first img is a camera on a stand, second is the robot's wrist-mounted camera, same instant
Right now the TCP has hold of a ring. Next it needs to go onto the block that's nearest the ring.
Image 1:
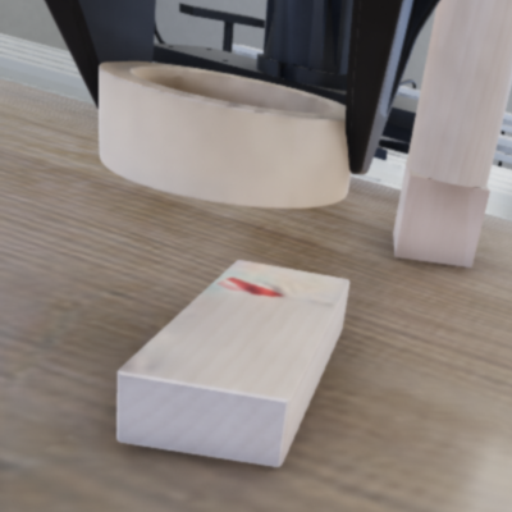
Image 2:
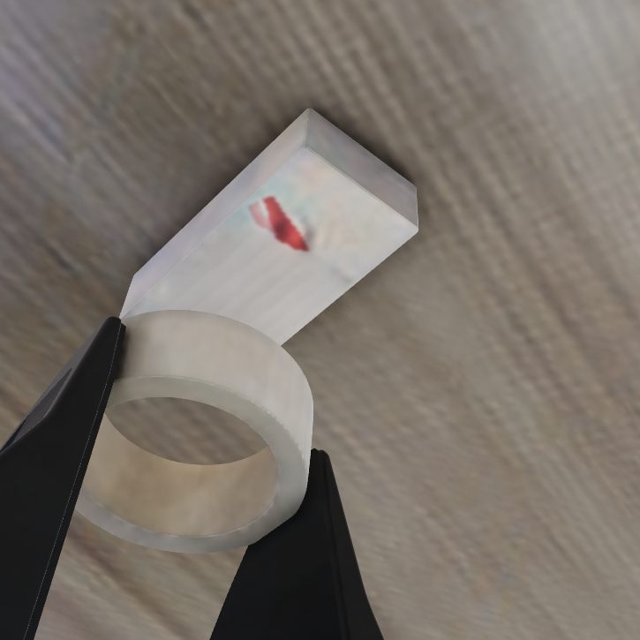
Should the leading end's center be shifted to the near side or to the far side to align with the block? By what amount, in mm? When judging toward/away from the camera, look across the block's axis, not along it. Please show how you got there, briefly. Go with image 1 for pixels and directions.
Image 1: leading end at (232, 173), block at (258, 314)
Image 2: leading end at (193, 400), block at (261, 279)
Let g be the gap along the axis, d the offset away from image 1's camera, and s the offset to the right in image 1
s ≈ -6.4 mm
In image 1 it looks 25.5 mm out along the axis: 0.9 g + 0.43 d + 0.01 s = 25.5
In image 2 it looks 22.4 mm out along the axis: 0.65 g - 0.74 d + 0.18 s = 22.4
Solving: g = 30.7 mm, d = -4.8 mm
Answer: Far side, 4.8 mm
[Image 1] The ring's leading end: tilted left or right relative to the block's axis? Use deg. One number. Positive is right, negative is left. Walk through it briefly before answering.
Leading end at (232, 173)
10 mm back along its center line: (236, 118)
If it were straight, that would be at (235, 118)
The difference has a component of 1.0 px right
At about 6.12 px/mm, that's 1.0 / 6.12 = 0.2 mm
Its rear end leans asin(0.2 / 10) = 1° that way, so its leading end points left
Answer: -1
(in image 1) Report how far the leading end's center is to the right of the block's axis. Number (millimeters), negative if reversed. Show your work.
Leading end at (232, 173), block at (258, 314)
Gap along the axis ≈ 30.7 mm
Pushed straight on, it lands at (224, 323)
Its miss has a component of 32.8 px left
Scale that way ≈ 5.15 px/mm
Offset = 32.8 / 5.15 = 6.4 mm
Answer: -6.4
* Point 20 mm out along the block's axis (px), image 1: (264, 225)
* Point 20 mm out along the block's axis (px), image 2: (246, 350)
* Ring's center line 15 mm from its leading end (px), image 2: (176, 471)
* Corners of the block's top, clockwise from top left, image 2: (114, 322), (303, 141), (421, 232), (225, 394)
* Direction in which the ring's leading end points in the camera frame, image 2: [0.06, -0.51, 0.86]
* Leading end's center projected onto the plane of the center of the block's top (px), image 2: (222, 284)
